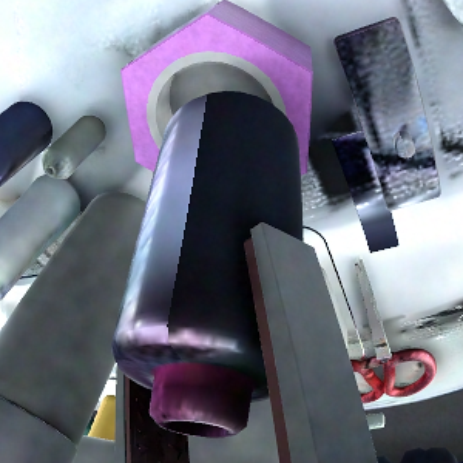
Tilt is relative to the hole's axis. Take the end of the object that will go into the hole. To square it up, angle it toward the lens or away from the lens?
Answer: Away from the lens
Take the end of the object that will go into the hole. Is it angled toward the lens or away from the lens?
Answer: Toward the lens
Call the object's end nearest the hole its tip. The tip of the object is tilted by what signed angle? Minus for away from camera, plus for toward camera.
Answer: +5°
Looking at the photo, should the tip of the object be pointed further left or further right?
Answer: It should be pointed further right.
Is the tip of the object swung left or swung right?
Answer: It's swung left.
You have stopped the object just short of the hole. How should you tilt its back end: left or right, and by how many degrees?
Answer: Left, 9°
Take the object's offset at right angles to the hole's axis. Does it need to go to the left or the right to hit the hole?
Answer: left
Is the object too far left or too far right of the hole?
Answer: right
